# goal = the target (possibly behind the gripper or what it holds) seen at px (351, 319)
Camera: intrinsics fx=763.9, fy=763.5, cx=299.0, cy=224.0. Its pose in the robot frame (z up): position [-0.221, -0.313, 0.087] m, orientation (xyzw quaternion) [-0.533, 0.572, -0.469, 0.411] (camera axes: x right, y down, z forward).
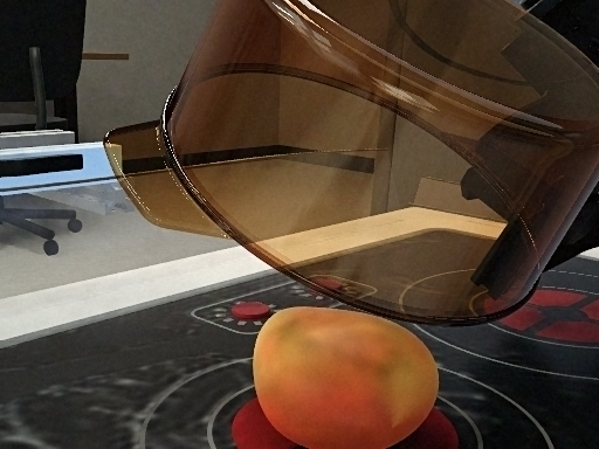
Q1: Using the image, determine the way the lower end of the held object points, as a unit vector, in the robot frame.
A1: [0.39, 0.31, -0.87]
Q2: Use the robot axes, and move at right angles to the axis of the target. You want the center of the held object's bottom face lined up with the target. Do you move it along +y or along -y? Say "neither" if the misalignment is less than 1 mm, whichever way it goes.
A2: neither
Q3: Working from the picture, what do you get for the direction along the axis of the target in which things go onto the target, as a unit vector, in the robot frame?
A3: [0.00, 0.00, -1.00]
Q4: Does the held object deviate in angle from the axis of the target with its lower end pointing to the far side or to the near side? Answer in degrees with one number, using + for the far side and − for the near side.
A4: 21.1
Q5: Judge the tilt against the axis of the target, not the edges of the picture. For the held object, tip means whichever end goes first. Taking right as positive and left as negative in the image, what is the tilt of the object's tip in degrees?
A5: -22.0°
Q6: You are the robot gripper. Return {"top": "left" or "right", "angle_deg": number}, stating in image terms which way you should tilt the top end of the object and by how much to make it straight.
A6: {"top": "left", "angle_deg": 22.0}
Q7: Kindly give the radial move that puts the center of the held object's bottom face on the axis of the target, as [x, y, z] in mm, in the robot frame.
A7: [-0.5, -0.1, 0.0]
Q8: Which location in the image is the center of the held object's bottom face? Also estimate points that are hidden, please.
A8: (357, 177)
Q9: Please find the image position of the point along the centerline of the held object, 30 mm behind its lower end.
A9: (422, 52)
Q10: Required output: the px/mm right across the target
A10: 4.6
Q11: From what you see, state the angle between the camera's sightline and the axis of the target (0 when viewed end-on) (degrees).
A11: 70.2 degrees
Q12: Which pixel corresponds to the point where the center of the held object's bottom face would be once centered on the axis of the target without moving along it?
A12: (358, 178)
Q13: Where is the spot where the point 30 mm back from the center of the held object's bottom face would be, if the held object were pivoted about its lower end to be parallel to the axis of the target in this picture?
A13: (364, 30)
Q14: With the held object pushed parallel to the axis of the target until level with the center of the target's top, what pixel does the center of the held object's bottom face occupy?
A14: (350, 319)
